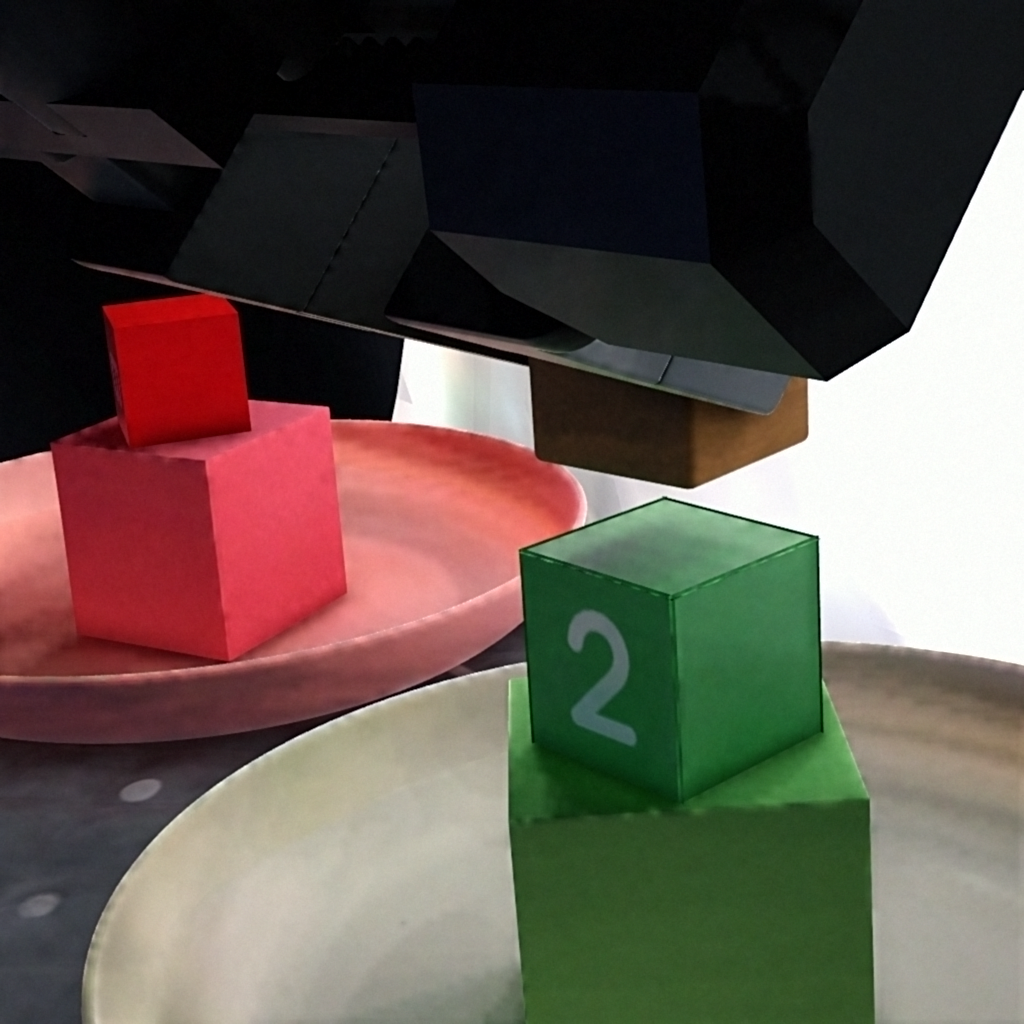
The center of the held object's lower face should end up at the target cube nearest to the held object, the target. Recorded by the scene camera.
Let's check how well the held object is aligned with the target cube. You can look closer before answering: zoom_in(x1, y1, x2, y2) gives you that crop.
zoom_in(320, 270, 910, 860)
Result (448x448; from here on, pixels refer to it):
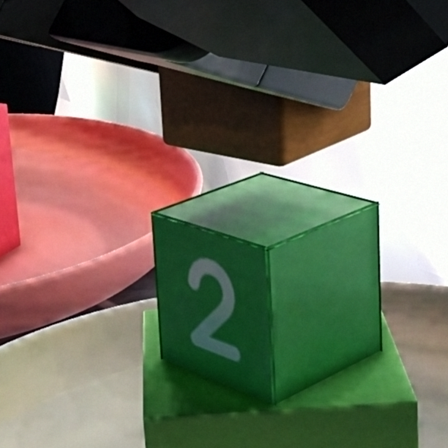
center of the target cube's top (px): (264, 208)
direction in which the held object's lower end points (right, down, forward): [0.06, 0.95, 0.31]
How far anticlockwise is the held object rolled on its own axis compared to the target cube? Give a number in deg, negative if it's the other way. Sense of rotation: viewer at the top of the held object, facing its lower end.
6
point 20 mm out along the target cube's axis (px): (259, 105)
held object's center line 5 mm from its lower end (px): (266, 112)
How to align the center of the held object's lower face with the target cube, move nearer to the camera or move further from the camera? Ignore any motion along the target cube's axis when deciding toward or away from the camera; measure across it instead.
nearer
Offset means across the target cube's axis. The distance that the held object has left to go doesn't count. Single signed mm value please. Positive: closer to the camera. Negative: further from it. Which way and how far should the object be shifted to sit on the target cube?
8.9
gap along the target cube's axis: 11.1 mm
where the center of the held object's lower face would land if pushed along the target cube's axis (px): (270, 193)
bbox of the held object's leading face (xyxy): [160, 110, 374, 169]
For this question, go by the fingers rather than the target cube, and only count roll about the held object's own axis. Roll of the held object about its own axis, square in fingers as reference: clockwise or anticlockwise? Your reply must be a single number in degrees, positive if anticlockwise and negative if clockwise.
5
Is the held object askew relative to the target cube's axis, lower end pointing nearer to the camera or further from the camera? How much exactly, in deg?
0°
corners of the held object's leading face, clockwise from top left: (160, 146), (255, 110), (374, 130), (281, 169)
